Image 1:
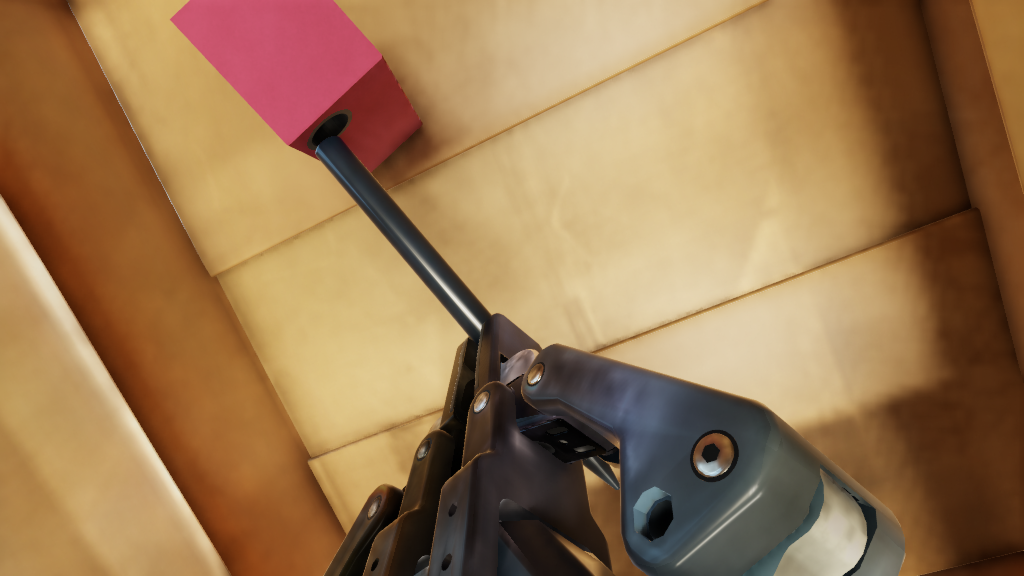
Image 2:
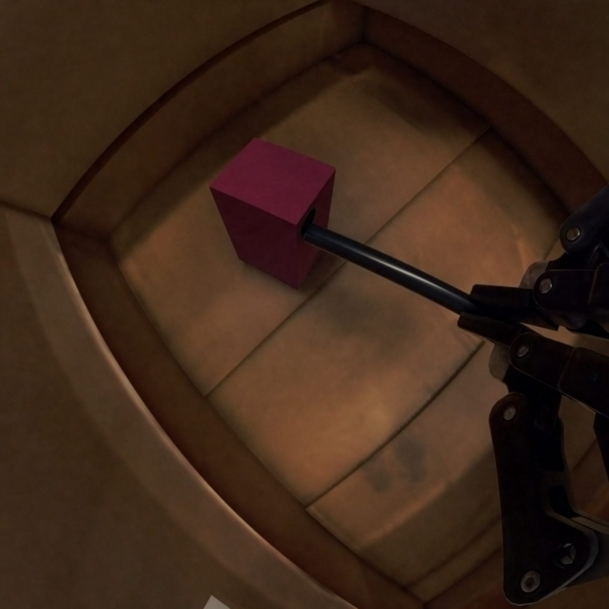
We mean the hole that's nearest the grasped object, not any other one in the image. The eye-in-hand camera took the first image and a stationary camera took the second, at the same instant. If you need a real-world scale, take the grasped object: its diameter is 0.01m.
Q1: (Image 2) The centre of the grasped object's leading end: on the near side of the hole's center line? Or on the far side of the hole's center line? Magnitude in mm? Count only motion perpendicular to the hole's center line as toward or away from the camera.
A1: near side, 1.0 mm
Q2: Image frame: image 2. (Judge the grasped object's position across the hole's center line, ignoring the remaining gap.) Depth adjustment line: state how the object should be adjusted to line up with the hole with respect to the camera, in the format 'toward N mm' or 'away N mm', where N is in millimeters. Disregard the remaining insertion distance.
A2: away 1.0 mm
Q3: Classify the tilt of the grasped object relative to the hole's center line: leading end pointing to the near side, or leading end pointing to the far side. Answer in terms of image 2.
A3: far side
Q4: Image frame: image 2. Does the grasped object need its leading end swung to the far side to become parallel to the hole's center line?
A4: no
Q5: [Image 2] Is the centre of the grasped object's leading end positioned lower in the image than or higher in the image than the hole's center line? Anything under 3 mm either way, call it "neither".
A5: lower
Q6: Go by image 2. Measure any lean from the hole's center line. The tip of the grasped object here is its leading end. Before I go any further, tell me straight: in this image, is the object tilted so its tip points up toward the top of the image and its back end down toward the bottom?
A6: No
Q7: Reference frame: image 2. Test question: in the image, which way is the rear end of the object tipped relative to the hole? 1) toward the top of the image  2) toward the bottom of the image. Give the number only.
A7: 1
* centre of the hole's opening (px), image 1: [330, 130]
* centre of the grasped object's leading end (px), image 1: [328, 146]
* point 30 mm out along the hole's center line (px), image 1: [394, 199]
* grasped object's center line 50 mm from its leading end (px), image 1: [425, 261]
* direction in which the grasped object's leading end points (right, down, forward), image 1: [-0.65, -0.76, 0.06]
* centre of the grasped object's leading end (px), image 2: [309, 232]
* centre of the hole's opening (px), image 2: [308, 221]
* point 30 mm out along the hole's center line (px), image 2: [365, 249]
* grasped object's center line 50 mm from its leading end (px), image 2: [407, 276]
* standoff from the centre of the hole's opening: 2.7 mm
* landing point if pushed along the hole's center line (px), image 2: [304, 230]
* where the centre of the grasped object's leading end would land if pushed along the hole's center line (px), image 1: [322, 139]
